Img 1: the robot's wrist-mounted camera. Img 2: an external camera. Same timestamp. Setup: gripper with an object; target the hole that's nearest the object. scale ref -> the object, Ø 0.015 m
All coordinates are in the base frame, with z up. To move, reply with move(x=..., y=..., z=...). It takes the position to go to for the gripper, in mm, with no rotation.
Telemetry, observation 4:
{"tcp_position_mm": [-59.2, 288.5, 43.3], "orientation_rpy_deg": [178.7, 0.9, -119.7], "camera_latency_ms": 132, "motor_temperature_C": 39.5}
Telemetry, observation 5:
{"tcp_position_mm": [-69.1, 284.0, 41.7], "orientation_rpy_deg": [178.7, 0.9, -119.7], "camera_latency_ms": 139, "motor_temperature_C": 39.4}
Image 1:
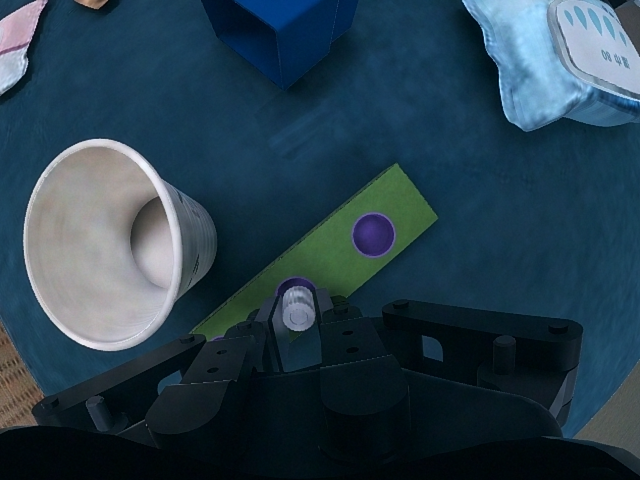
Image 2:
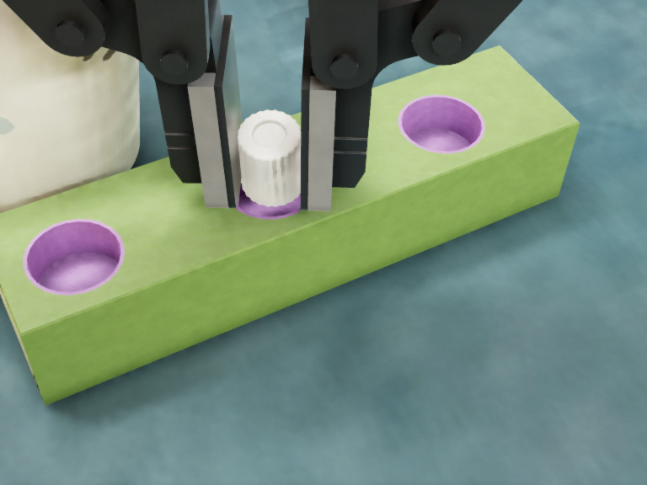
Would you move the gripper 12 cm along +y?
move(x=-69.1, y=404.0, z=41.7)
